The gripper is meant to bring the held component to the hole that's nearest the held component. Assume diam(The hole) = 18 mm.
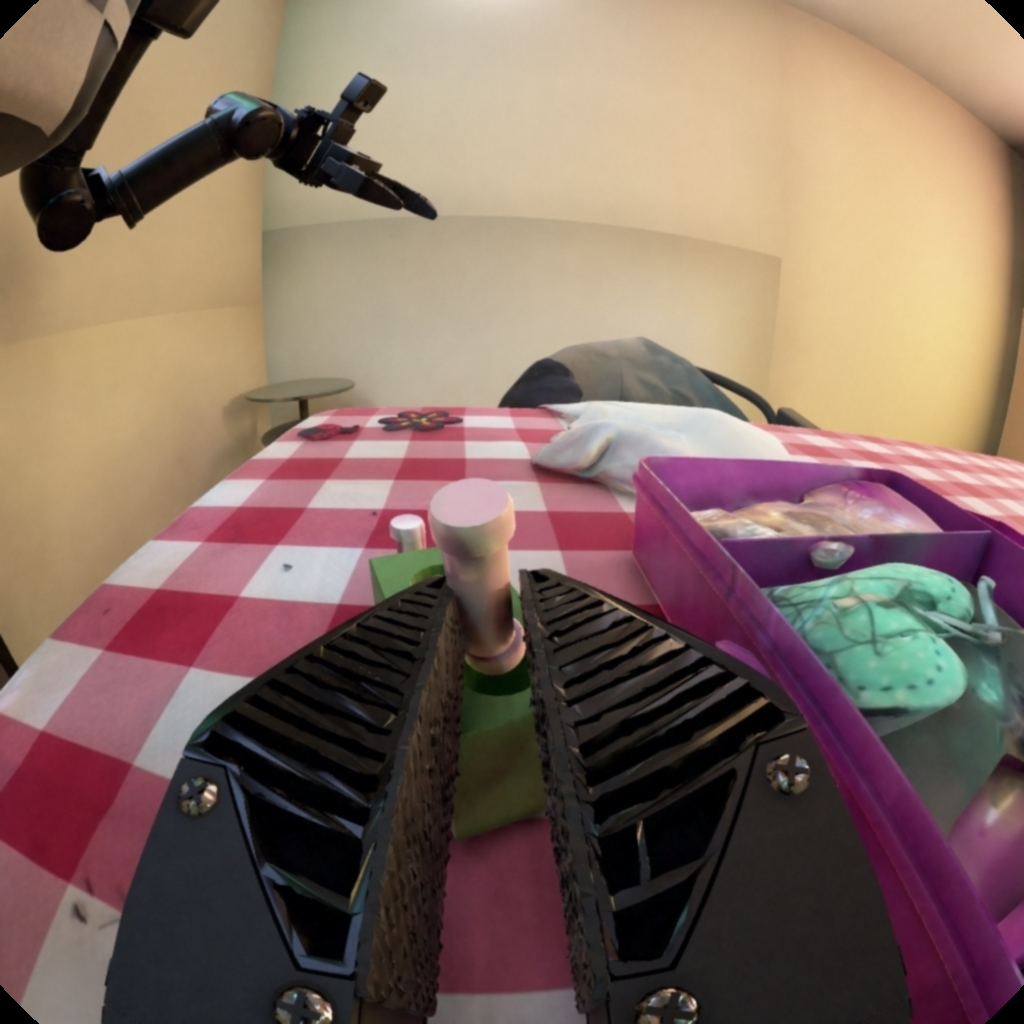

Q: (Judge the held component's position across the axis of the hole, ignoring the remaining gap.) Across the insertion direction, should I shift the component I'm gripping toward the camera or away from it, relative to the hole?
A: I should shift it toward the camera.
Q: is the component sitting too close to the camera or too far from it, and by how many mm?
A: too far from the camera, 1.6 mm
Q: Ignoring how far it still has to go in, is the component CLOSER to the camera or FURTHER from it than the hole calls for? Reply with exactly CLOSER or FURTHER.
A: FURTHER
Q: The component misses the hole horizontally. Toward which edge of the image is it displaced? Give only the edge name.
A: left
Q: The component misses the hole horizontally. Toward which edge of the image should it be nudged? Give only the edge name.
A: right
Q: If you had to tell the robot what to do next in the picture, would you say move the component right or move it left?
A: I'd say move it right.
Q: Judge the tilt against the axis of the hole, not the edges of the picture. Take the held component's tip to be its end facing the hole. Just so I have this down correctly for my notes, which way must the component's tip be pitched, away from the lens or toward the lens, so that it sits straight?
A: Toward
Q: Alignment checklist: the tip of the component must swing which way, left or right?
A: left
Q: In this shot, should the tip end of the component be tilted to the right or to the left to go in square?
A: It should be tilted to the left.
